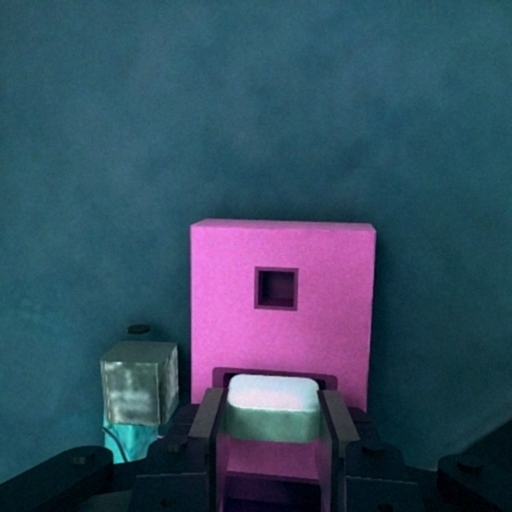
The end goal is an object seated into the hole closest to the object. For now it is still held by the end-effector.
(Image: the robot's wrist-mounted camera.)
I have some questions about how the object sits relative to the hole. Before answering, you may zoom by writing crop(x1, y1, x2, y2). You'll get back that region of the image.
crop(180, 270, 360, 450)
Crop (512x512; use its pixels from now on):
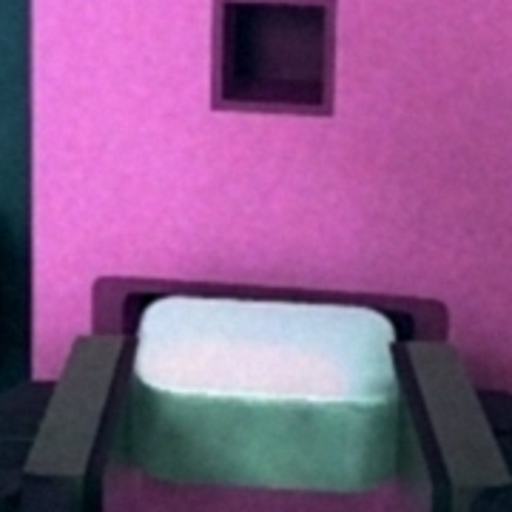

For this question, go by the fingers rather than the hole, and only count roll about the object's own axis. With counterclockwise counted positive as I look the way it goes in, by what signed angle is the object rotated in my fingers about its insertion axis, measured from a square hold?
-2°

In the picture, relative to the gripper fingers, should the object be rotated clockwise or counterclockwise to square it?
It should be rotated counterclockwise.

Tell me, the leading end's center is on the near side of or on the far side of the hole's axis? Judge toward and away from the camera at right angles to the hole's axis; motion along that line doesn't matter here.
near side

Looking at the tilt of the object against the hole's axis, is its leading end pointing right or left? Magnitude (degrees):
left, 5°

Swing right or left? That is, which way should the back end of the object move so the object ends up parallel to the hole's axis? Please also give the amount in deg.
left, 5°

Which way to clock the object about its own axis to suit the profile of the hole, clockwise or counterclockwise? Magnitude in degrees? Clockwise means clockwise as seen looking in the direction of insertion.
counterclockwise, 1°

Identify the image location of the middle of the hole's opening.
(265, 366)

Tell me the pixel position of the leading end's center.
(266, 343)

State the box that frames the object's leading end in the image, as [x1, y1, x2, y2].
[147, 295, 386, 391]

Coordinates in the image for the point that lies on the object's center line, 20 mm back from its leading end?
(263, 431)

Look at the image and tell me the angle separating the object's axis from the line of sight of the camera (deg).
24°

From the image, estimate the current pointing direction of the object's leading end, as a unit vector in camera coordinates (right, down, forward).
[0.04, -0.17, 0.98]

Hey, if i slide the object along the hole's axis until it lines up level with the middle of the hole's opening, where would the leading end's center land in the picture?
(269, 329)

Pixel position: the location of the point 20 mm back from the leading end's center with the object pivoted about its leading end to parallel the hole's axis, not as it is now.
(243, 430)
